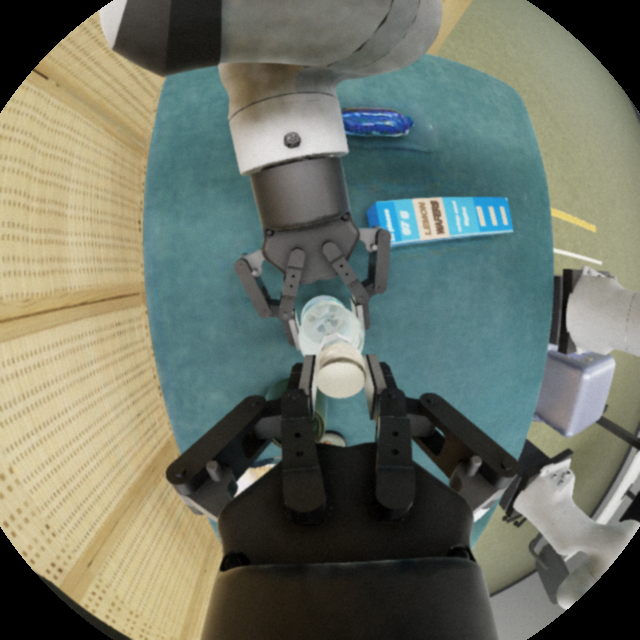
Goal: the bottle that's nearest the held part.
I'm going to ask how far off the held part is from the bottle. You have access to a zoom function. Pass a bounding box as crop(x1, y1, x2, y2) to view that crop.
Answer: crop(290, 310, 390, 410)
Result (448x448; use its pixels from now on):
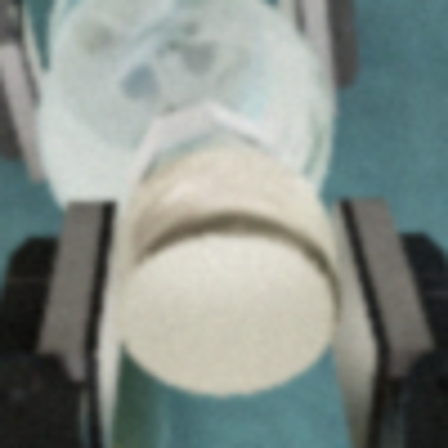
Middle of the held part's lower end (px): [223, 233]
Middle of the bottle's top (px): [212, 201]
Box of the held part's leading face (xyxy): [120, 147, 325, 310]
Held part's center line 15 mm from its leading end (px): [227, 301]
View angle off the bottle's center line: 19°
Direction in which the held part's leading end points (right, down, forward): [0.03, -0.48, 0.88]
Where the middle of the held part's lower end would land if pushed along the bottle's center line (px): [212, 202]
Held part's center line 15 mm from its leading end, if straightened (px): [236, 270]
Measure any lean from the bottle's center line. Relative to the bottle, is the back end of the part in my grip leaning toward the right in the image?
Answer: No
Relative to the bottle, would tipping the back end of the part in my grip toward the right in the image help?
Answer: Yes
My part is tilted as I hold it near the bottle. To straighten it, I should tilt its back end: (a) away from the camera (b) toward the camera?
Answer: b
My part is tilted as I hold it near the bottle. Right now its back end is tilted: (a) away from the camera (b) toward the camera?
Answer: a
